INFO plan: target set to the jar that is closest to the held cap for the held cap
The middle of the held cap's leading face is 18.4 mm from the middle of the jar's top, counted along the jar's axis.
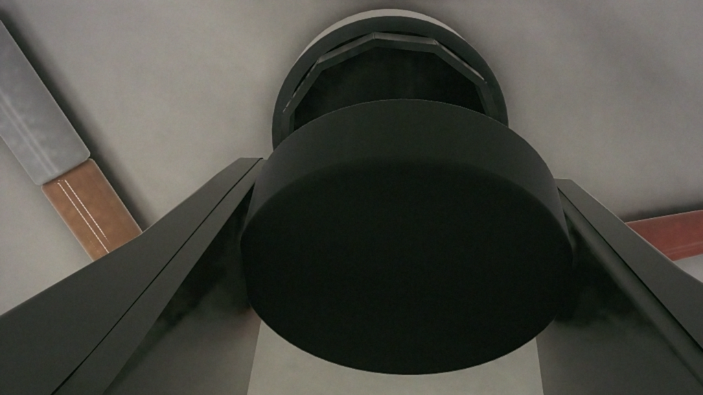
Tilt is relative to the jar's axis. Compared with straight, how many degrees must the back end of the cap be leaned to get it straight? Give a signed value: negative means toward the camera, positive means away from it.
-22°
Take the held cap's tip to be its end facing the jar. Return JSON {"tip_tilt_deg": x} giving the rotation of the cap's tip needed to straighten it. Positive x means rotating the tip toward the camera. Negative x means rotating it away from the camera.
{"tip_tilt_deg": -22}
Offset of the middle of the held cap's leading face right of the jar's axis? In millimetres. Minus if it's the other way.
0.5
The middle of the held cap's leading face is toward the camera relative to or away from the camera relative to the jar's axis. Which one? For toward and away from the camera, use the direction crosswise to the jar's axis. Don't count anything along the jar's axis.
away
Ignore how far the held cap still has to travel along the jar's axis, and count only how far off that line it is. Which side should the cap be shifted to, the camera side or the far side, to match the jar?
The camera side, 5.6 mm.
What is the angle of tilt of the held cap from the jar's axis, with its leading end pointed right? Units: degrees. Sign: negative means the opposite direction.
5
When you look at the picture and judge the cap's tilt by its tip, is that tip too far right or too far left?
The tip is too far right.
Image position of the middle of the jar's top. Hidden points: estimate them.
(391, 155)
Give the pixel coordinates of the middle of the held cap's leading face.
(402, 222)
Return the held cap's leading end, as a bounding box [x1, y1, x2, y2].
[252, 96, 558, 313]
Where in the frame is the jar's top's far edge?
(403, 257)
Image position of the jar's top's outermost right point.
(506, 140)
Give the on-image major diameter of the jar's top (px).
226
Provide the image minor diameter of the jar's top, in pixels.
215
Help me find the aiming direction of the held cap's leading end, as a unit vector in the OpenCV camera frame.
[0.07, -0.69, 0.72]
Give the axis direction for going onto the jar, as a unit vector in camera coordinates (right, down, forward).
[0.03, -0.35, 0.93]
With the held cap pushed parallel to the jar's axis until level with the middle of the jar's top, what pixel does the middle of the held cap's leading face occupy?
(397, 183)
